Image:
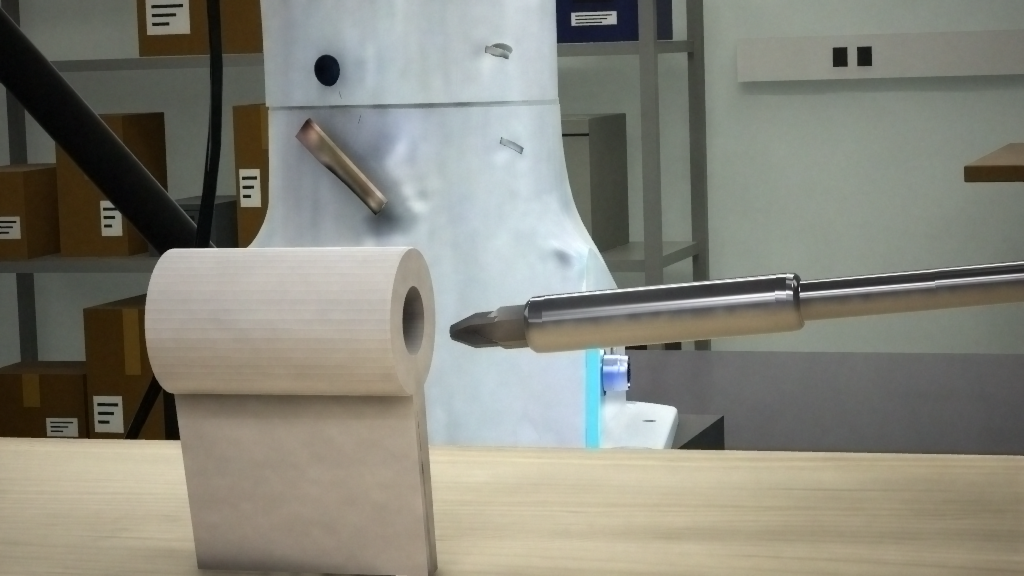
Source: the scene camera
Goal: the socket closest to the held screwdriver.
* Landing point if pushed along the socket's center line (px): [413, 332]
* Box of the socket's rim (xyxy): [402, 285, 424, 356]
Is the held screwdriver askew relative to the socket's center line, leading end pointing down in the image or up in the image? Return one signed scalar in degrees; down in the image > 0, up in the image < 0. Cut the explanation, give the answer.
4.9
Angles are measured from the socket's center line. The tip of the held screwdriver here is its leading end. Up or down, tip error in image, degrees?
Down 4.9°
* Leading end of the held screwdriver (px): [451, 332]
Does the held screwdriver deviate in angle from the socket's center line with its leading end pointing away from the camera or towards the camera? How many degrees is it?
Towards, 0.8°
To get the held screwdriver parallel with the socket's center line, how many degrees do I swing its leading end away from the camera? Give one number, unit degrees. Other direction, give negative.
0.8
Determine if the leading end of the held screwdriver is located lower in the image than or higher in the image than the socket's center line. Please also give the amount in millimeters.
Lower, 2 mm
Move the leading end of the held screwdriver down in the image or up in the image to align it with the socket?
Up
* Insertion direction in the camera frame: [-0.96, 0.00, 0.27]
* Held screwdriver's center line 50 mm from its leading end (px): [732, 308]
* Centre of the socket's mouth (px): [413, 321]
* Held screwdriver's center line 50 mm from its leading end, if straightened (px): [733, 333]
